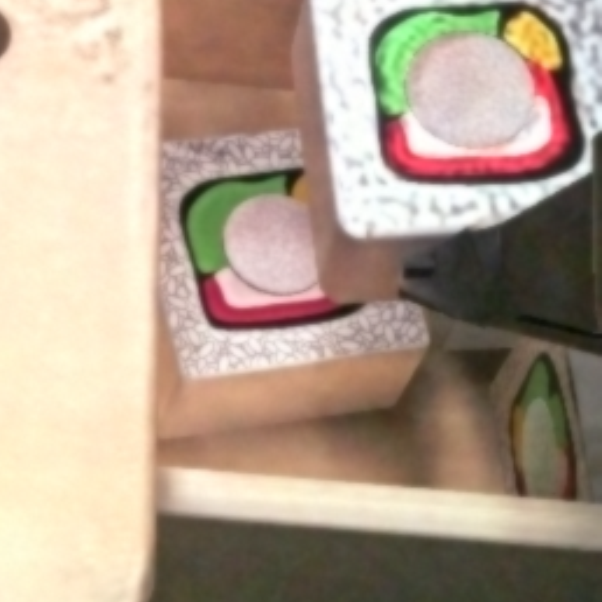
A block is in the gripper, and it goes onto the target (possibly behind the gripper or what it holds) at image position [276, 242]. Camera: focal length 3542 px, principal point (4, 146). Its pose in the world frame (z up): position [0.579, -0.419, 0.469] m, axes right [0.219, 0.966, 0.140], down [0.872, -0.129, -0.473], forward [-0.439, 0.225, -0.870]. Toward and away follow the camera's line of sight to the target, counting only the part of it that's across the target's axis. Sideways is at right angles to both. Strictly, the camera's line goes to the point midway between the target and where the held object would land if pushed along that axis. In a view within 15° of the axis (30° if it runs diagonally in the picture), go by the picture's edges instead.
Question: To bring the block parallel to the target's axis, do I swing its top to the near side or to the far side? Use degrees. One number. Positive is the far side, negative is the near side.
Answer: +6
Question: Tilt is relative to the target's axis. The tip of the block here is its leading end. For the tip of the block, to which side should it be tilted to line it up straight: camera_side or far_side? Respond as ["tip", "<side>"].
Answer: ["tip", "camera_side"]
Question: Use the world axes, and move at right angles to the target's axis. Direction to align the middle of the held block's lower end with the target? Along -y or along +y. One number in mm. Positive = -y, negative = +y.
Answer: +9
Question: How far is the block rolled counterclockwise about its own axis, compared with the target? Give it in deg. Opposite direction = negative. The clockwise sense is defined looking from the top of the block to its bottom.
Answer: -9
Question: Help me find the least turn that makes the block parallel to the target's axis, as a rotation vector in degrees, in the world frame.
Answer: [-8, -2, 0]
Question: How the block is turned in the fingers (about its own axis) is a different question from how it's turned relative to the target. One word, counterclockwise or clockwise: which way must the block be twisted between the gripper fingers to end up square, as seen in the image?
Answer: clockwise
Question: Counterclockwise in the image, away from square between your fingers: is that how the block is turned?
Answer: Yes
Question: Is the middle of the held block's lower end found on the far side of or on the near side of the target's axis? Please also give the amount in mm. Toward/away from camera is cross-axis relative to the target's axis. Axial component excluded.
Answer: 6 mm to the near side
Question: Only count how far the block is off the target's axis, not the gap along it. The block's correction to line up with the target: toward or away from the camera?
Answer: Away
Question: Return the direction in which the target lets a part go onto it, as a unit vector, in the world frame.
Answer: [0.00, 0.00, -1.00]
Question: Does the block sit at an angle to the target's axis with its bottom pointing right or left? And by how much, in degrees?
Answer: 5 degrees right
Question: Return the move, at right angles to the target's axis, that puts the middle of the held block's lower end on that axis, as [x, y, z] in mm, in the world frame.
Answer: [-14.8, -8.6, 0.0]
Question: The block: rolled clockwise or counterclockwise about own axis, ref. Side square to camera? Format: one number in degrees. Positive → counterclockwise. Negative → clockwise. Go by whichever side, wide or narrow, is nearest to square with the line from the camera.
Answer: +23
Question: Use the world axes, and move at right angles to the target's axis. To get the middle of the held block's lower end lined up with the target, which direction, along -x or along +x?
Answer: -x
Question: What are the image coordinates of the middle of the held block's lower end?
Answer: (448, 165)
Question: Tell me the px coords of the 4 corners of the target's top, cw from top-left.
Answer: (121, 145), (364, 113), (434, 341), (184, 379)
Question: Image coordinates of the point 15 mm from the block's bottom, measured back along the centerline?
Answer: (464, 115)
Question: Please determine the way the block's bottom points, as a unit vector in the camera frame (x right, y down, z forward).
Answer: [-0.02, 0.42, 0.91]
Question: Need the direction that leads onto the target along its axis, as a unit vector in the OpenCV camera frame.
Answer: [-0.14, 0.47, 0.87]
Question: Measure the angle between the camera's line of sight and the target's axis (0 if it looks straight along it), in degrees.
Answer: 30
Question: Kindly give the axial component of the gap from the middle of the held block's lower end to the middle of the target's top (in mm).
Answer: 48
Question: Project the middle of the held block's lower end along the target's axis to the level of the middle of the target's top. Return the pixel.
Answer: (362, 328)
